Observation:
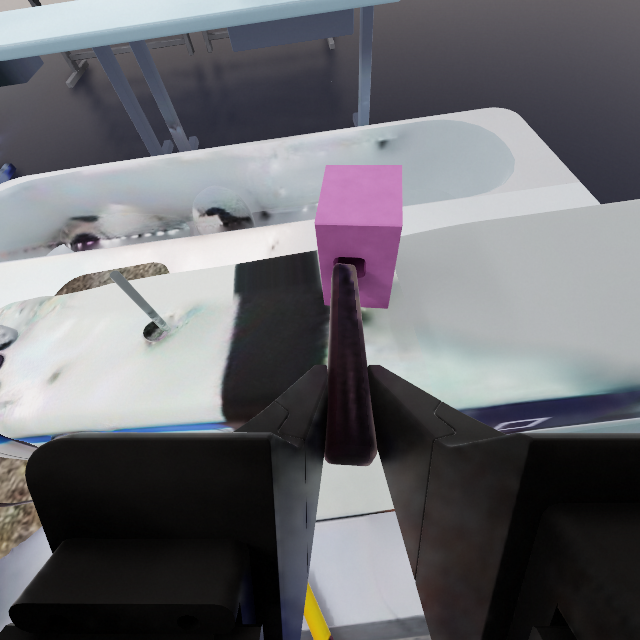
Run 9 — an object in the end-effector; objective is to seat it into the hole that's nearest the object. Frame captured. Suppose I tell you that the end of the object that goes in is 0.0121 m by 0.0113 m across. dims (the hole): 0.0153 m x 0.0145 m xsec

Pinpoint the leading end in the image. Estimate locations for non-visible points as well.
(343, 271)
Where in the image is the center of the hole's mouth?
(349, 267)
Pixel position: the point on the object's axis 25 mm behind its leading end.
(344, 308)
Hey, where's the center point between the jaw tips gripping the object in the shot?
(343, 379)
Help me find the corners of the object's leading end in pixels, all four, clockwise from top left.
(334, 261), (356, 263), (352, 280), (331, 278)
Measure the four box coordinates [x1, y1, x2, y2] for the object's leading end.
[331, 261, 356, 280]
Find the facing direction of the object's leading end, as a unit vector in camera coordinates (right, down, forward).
[0.03, -0.73, 0.68]
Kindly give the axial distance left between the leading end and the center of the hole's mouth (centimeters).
0.2
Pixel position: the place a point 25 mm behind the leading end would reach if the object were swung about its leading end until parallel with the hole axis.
(338, 315)
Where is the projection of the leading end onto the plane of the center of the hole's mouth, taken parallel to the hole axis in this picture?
(343, 267)
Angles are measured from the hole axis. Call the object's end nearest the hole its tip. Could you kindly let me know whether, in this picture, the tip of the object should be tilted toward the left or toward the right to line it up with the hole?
The tip should be tilted toward the right.
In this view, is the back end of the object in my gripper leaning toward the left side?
No
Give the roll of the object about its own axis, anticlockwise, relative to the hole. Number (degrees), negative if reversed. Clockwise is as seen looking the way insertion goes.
-9.3
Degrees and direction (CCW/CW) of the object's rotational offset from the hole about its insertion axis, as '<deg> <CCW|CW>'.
9.3 CW
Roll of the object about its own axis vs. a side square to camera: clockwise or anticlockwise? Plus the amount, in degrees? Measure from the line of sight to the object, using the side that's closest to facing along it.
10.0° clockwise
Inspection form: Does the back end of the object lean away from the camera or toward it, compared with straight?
The back end leans 11.4° toward the camera.
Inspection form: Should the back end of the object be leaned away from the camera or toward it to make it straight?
The back end should be leaned 11.4° away from the camera.
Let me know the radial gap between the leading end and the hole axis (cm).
0.3
